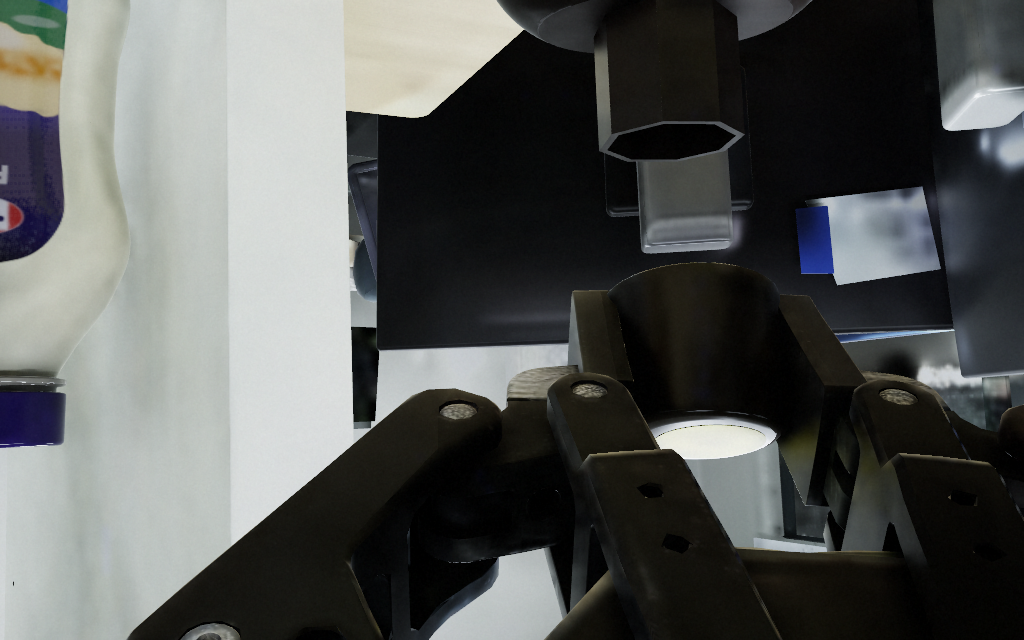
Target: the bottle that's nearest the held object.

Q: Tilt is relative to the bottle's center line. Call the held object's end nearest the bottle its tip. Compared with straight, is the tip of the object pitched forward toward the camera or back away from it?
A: The tip is pitched back away from the camera.
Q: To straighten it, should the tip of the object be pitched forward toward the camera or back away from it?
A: The tip should be pitched forward toward the camera.
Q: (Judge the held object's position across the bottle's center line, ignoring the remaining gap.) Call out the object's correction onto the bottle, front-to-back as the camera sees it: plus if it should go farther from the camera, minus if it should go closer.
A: -4.0 mm
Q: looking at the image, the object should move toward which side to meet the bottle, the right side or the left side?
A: the left side
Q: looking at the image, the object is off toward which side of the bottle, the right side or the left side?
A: the right side
